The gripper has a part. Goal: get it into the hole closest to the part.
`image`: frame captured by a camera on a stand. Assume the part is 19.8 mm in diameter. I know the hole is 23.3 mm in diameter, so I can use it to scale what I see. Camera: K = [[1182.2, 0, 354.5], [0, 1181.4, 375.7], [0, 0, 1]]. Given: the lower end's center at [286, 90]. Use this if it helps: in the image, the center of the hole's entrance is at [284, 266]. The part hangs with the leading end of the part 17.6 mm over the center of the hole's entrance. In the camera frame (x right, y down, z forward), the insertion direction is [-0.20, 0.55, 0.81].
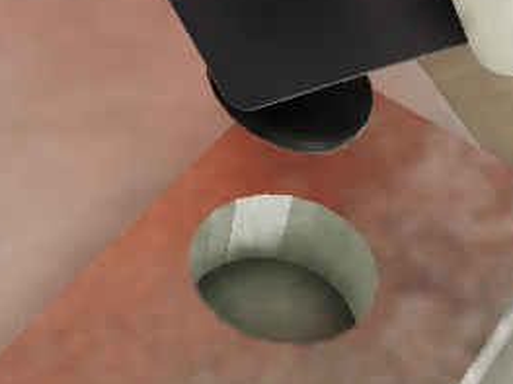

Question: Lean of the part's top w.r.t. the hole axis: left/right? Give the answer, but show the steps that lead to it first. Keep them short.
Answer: Lower end at [286, 90]
10 mm back along its center line: [318, 26]
If it were straight, that would be at [299, 21]
The difference has a component of 19.2 px right
At about 9.23 px/mm, that's 19.2 / 9.23 = 2.1 mm
Its top leans asin(2.1 / 10) = 12° that way, so its lower end points left
Final answer: Right
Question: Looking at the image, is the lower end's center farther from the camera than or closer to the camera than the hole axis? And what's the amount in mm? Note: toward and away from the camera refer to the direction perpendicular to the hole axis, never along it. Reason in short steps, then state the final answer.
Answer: Lower end at [286, 90], hole at [284, 266]
Gap along the axis ≈ 17.6 mm
Pushed straight in, it lands at [265, 193]
Its miss has a component of 67.0 px farther from the camera
Scale that way ≈ 5.99 px/mm
Offset = 67.0 / 5.99 = 11.2 mm
Final answer: 11.2 mm farther
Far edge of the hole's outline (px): [298, 197]
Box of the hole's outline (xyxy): [188, 194, 377, 344]
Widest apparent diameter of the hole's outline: 192 px
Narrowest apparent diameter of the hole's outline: 146 px
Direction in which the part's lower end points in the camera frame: [-0.40, 0.51, 0.77]
